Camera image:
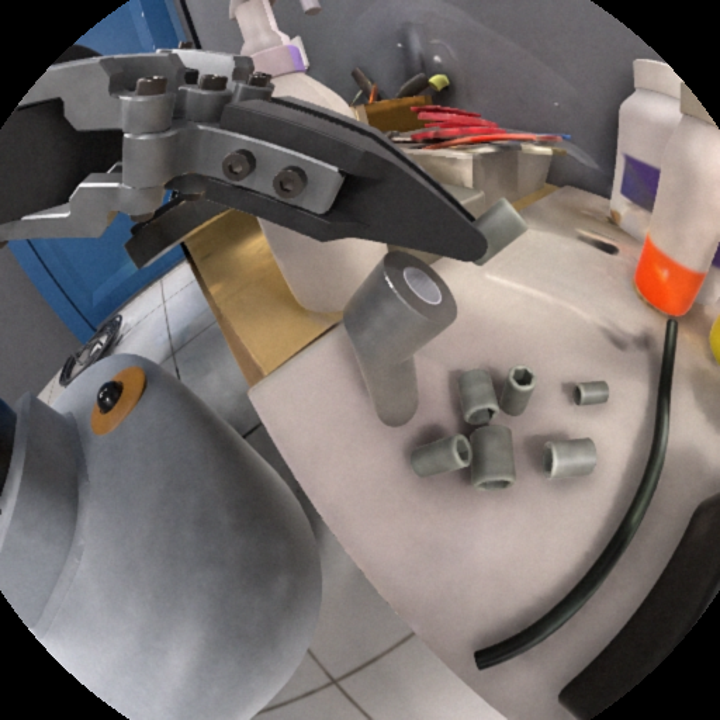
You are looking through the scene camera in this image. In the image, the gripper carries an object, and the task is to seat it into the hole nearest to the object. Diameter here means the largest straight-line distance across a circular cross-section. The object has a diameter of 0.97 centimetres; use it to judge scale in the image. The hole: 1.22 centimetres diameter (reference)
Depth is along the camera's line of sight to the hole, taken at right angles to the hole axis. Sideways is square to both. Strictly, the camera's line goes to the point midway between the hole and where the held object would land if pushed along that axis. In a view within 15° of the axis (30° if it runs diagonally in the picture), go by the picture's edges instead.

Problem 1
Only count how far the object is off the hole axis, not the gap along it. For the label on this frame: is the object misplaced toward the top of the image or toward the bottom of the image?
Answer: Bottom

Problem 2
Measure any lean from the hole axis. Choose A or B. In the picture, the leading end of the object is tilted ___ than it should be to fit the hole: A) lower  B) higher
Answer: B
